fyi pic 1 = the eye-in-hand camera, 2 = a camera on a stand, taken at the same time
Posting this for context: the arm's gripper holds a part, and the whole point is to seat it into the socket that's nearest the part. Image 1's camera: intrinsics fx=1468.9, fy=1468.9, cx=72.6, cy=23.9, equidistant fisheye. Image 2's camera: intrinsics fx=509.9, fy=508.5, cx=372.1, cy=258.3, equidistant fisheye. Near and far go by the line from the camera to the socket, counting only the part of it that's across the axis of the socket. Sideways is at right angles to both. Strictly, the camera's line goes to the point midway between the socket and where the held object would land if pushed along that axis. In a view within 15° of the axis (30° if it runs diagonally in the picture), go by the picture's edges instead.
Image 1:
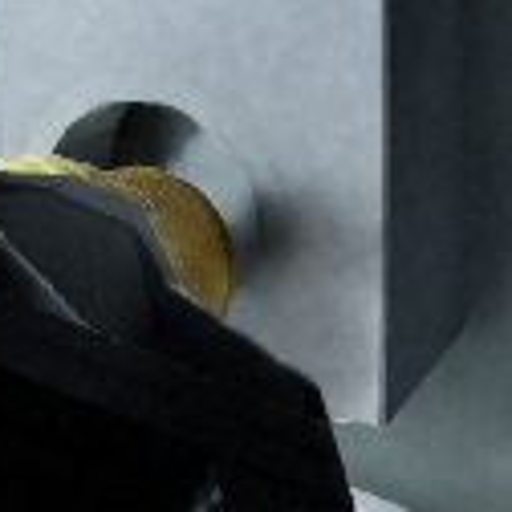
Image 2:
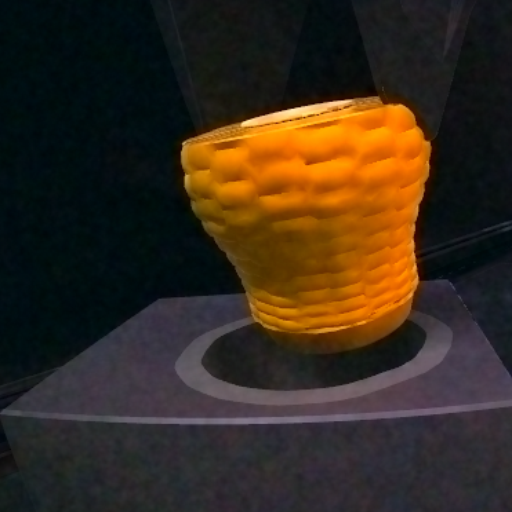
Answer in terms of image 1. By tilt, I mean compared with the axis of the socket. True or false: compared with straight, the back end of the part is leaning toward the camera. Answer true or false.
false

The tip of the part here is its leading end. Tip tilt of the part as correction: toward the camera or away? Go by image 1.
As correction, the tip should be tilted 5.7° away from the camera.

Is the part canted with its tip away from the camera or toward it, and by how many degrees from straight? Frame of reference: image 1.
Tip toward the camera, 5.7°

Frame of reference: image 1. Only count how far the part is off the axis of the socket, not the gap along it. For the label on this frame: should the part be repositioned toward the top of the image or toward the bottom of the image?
Top

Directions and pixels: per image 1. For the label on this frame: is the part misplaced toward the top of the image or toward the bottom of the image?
Bottom

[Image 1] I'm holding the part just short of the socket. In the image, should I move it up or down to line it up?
up

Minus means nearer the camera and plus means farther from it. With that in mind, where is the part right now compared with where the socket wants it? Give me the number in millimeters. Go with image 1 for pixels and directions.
-1.7 mm

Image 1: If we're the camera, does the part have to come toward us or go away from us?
away from us

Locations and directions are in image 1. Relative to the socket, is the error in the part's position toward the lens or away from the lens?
Toward the lens

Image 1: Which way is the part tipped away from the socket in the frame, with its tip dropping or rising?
dropping

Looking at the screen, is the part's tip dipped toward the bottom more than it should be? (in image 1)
Yes

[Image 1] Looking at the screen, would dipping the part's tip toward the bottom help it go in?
No
